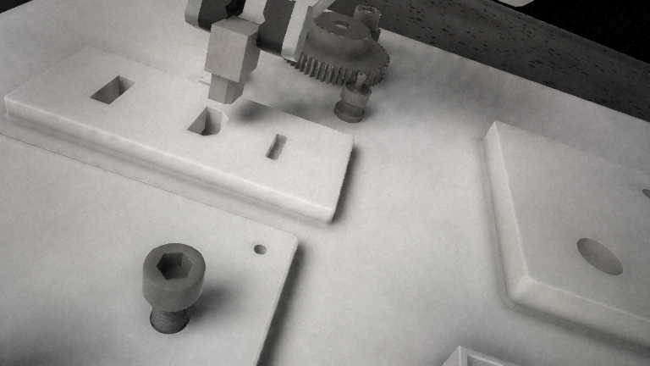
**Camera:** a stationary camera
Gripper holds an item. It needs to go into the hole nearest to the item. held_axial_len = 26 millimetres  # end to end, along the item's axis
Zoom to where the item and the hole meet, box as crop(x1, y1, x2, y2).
crop(140, 0, 330, 190)
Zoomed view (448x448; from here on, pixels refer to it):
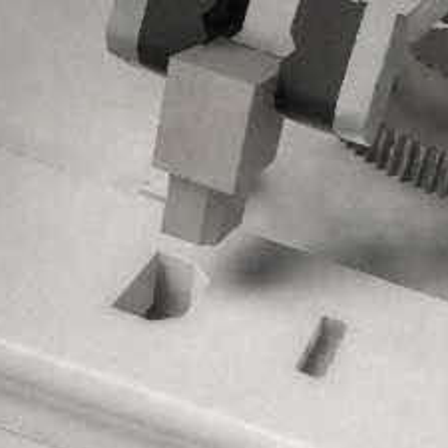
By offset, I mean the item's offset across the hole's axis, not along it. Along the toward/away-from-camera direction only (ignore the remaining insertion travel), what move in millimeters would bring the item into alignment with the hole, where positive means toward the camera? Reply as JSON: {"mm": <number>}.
{"mm": 2.7}
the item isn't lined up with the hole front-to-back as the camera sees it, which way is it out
back, away from the camera
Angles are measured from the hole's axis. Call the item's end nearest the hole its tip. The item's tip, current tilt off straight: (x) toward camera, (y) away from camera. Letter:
x
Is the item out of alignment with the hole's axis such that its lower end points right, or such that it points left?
Left
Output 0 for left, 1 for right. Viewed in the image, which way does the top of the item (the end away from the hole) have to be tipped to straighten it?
0
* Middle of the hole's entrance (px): (165, 287)
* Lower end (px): (204, 225)
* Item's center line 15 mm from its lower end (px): (222, 132)
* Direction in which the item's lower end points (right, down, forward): [-0.28, 0.83, 0.48]
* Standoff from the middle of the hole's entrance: 10.9 mm
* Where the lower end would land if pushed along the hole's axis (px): (195, 283)
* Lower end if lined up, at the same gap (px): (173, 228)
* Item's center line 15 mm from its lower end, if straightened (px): (218, 137)
